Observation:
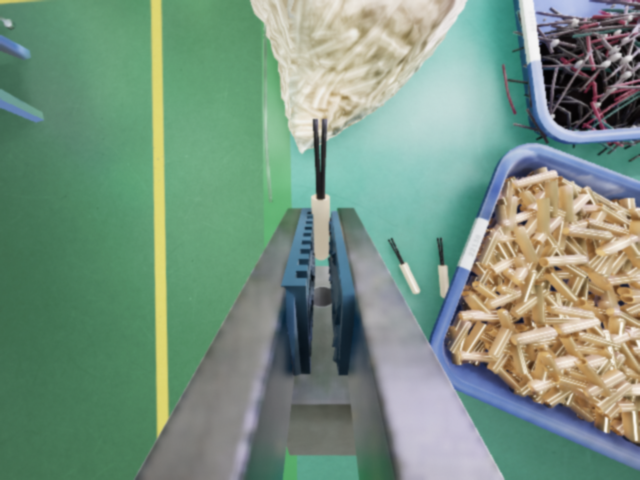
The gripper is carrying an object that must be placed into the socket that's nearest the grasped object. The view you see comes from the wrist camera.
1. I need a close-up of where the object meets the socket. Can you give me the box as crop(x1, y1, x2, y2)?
crop(240, 180, 410, 350)
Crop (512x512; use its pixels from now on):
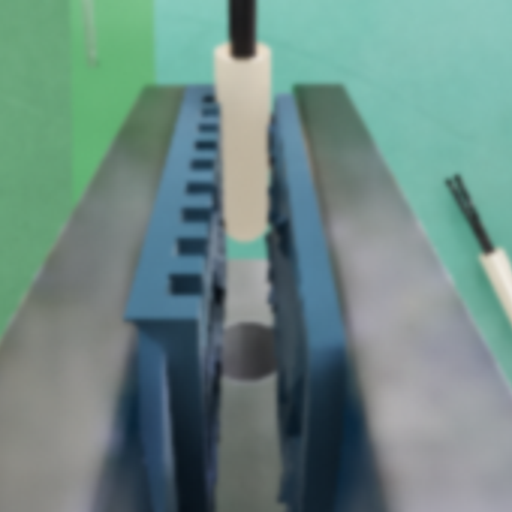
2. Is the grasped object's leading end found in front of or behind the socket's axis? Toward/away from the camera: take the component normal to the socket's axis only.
in front
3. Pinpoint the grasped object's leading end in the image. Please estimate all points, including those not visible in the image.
(244, 232)
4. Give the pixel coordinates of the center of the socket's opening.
(247, 350)
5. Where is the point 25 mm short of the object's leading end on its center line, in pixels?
(242, 32)
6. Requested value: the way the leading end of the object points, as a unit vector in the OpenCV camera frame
[0.01, 0.85, 0.53]
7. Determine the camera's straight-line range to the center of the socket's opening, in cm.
9.2 cm
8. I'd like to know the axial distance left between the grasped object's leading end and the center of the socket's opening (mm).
23.2 mm
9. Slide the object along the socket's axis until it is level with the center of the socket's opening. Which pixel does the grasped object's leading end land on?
(249, 365)
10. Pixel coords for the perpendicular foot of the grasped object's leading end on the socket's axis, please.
(242, 218)
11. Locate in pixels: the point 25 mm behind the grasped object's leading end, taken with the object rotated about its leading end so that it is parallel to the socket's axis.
(237, 30)
